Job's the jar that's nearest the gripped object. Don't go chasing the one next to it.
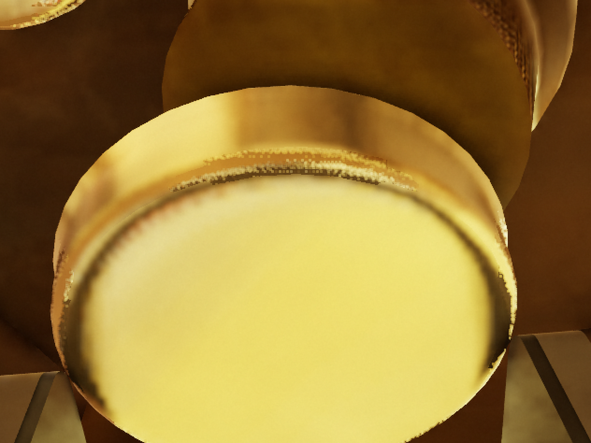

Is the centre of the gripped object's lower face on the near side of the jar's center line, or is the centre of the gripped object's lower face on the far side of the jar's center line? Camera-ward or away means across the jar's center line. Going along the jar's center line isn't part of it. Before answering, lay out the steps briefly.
Leading end at [282, 279], jar at [339, 136]
Gap along the axis ≈ 14.7 mm
Pushed straight on, it lands at [310, 198]
Its miss has a component of 68.0 px to the far side
Scale that way ≈ 6.52 px/mm
Offset = 68.0 / 6.52 = 10.4 mm
So: Far side
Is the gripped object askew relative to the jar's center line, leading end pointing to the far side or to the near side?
Far side
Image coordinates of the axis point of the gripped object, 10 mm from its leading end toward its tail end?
[286, 344]
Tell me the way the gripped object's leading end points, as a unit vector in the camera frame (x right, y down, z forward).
[-0.05, -0.76, 0.65]
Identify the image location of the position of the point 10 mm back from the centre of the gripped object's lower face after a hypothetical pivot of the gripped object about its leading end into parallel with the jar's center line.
[260, 344]
